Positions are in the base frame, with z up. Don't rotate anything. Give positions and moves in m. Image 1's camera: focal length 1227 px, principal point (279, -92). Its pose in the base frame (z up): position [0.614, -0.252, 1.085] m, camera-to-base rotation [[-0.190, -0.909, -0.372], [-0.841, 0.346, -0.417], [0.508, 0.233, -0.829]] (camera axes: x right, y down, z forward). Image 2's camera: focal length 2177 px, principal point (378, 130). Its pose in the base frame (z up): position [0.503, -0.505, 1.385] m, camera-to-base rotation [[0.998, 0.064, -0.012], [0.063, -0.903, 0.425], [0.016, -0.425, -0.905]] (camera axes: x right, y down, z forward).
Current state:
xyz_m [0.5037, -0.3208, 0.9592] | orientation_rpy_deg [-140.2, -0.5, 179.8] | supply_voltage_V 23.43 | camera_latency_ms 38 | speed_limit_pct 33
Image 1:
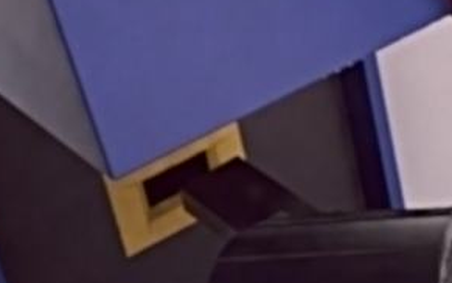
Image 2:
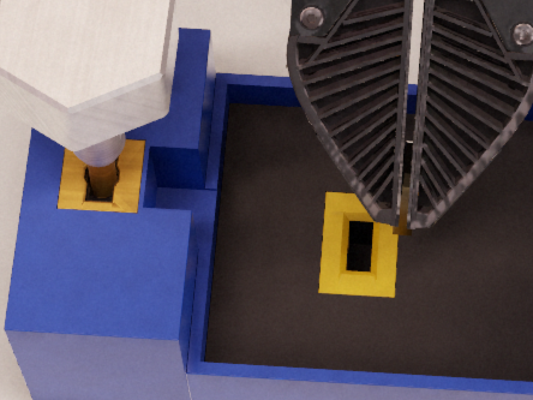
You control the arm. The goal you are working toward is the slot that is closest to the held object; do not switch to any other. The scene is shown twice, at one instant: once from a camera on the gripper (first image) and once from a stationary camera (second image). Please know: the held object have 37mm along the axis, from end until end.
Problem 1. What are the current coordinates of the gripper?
[0.5037, -0.3208, 0.9592]
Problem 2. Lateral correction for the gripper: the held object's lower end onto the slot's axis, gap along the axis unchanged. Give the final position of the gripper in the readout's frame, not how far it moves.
[0.4938, -0.3221, 0.9592]
